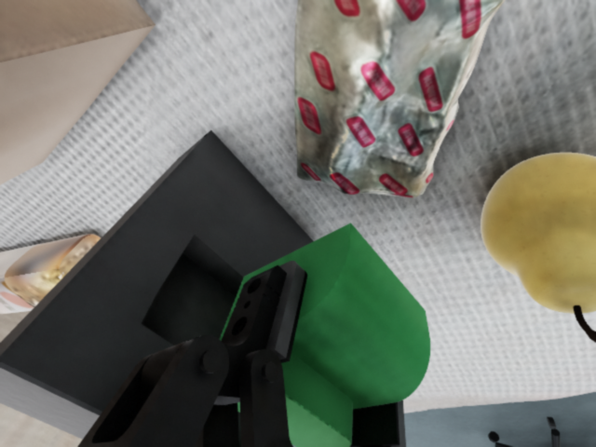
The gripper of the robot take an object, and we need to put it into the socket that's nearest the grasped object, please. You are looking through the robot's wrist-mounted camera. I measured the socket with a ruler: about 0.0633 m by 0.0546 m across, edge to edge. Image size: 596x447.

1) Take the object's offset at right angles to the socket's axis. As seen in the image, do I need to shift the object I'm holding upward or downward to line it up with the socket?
upward
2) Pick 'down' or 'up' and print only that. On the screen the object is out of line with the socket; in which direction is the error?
down
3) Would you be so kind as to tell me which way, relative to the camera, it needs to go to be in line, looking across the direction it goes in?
Toward the camera
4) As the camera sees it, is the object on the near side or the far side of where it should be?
the far side
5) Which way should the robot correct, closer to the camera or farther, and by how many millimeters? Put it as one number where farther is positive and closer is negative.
-5.1 mm
